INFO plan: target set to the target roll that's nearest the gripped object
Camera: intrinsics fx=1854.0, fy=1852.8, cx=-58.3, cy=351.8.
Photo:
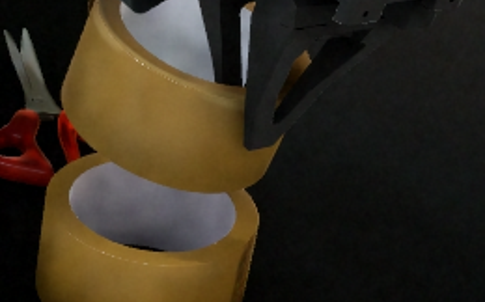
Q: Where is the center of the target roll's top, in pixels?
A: (152, 204)

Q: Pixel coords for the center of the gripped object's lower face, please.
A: (165, 124)

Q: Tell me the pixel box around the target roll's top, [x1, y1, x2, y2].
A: [45, 148, 258, 266]

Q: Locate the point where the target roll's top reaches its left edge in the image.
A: (46, 187)

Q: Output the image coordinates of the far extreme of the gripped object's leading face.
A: (175, 70)

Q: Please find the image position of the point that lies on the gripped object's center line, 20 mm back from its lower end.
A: (181, 86)

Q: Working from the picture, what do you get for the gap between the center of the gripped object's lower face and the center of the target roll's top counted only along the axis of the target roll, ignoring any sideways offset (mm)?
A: 41

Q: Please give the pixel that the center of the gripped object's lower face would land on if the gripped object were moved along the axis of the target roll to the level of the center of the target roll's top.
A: (151, 204)

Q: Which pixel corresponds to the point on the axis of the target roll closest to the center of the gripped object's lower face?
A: (166, 124)

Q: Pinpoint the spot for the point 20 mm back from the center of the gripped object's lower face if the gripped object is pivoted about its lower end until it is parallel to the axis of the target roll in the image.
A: (172, 84)

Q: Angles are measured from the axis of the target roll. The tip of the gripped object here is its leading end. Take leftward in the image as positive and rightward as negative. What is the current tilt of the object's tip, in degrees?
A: 12°

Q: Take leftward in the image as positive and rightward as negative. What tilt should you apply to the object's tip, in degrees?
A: -12°

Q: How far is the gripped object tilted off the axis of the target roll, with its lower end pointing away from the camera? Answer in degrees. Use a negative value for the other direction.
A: 1

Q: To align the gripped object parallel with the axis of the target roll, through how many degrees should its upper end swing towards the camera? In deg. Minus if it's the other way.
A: -1
